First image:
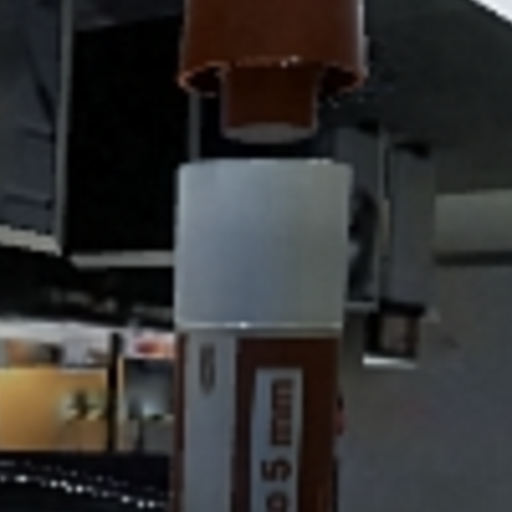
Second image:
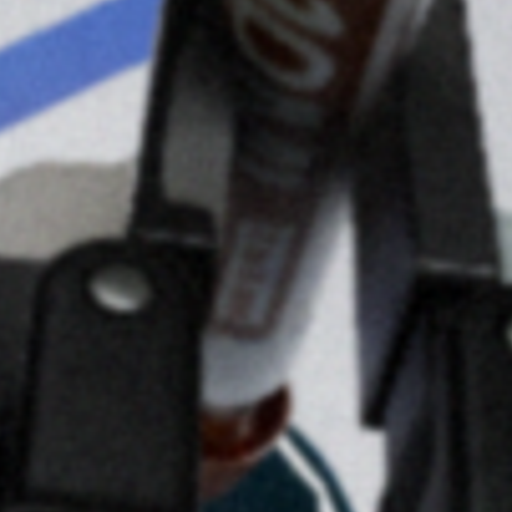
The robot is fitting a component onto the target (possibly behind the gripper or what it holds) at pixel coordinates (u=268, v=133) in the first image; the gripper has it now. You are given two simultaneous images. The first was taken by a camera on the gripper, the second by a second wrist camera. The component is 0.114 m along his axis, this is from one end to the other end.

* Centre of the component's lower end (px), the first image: (264, 165)
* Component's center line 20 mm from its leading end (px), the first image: (256, 358)
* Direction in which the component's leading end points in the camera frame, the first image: [0.01, -0.98, -0.18]
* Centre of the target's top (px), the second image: (222, 383)
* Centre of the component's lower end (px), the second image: (224, 339)
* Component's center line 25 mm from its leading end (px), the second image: (255, 235)
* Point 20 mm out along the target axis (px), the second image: (248, 322)
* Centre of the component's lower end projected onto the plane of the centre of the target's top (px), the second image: (221, 346)
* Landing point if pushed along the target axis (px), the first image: (265, 142)

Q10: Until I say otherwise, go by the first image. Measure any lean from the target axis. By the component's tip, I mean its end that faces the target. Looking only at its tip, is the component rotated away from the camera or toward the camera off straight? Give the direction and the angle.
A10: Toward the camera, 6°

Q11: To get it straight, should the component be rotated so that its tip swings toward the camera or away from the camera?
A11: Away from the camera

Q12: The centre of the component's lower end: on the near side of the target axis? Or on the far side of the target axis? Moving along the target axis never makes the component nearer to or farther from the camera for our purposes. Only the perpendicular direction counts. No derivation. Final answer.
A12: Far side

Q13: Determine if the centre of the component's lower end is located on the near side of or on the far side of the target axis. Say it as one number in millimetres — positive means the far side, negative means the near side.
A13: 4.8

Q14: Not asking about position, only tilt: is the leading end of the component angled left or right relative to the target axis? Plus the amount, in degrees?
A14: 0 degrees
